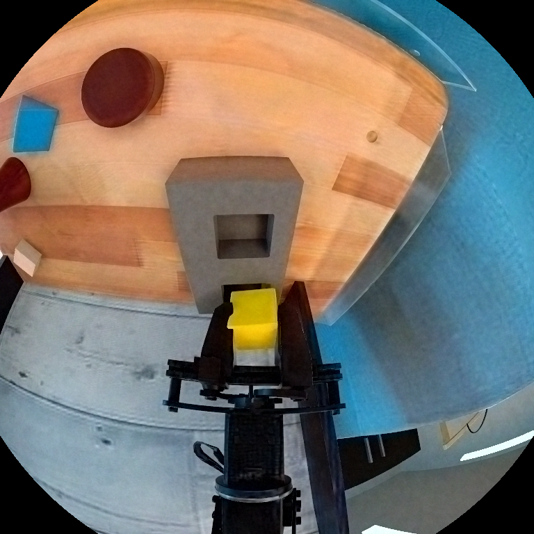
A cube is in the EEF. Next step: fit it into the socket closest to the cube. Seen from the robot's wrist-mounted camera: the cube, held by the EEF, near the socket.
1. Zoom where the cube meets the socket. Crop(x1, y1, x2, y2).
crop(190, 250, 300, 360)
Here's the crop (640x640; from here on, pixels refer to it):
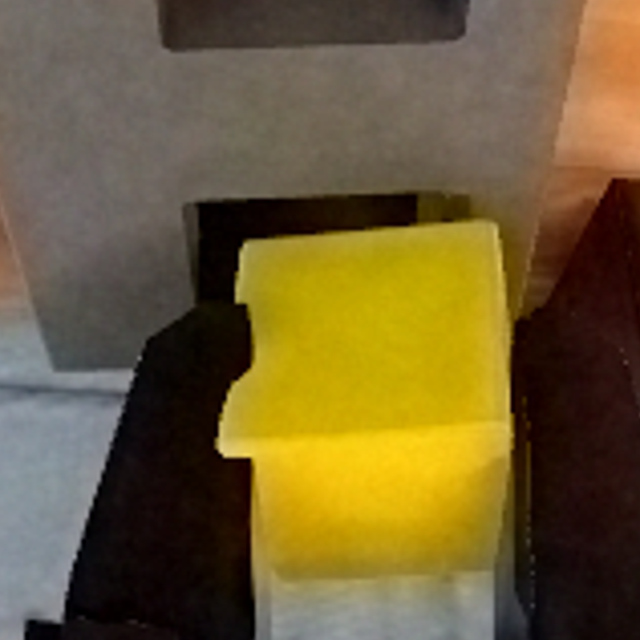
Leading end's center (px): (385, 309)
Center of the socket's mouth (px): (314, 273)
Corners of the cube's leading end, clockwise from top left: (239, 236), (496, 213), (515, 372), (290, 389)
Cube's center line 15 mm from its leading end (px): (383, 413)
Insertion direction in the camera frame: [-0.12, -0.73, 0.67]
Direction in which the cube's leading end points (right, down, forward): [-0.02, -0.64, 0.77]
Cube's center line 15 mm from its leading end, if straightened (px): (397, 422)
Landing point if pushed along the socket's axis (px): (380, 271)

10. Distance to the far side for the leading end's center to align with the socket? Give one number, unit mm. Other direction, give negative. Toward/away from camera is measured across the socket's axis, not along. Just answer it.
-1

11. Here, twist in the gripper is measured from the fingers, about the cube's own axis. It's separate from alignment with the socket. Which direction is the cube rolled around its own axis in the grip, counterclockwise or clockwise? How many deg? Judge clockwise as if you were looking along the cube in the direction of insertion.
9 degrees counterclockwise

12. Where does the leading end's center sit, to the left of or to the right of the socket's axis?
Right

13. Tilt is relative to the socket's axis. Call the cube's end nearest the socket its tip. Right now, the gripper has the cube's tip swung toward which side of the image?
Right

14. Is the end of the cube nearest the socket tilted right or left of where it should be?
right

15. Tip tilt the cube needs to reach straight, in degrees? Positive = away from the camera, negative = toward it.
-7°

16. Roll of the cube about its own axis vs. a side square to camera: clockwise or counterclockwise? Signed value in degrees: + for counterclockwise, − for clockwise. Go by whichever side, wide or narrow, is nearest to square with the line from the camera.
9

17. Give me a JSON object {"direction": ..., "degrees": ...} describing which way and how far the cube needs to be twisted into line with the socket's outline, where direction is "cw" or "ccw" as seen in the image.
{"direction": "cw", "degrees": 10}

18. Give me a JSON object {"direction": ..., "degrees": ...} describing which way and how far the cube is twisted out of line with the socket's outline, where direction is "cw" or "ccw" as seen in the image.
{"direction": "ccw", "degrees": 10}
